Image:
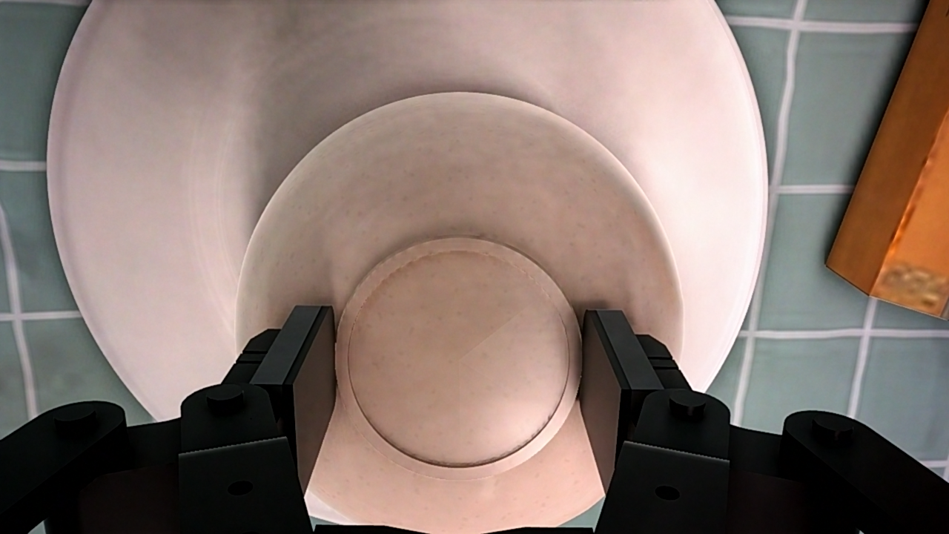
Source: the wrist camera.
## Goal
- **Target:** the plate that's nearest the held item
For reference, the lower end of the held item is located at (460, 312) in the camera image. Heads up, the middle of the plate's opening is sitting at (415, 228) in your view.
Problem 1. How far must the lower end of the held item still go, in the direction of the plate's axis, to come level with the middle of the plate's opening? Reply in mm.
21 mm

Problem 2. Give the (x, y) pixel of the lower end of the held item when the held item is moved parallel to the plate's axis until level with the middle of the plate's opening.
(460, 285)

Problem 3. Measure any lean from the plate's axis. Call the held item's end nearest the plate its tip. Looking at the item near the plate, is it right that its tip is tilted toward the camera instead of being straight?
No

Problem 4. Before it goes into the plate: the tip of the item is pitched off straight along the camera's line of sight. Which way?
Away from the lens

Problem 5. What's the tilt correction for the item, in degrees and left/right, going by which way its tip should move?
2° left

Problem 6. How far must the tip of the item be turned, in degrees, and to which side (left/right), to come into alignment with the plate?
2 degrees, left

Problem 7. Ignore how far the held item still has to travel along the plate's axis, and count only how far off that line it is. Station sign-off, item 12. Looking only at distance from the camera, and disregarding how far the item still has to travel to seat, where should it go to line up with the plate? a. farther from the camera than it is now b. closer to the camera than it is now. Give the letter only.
b

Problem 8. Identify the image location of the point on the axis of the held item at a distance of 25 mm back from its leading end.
(459, 330)

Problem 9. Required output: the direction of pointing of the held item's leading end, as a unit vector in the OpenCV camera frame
[-0.01, -0.11, 0.99]

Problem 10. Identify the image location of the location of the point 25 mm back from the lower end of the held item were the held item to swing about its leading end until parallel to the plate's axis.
(461, 350)
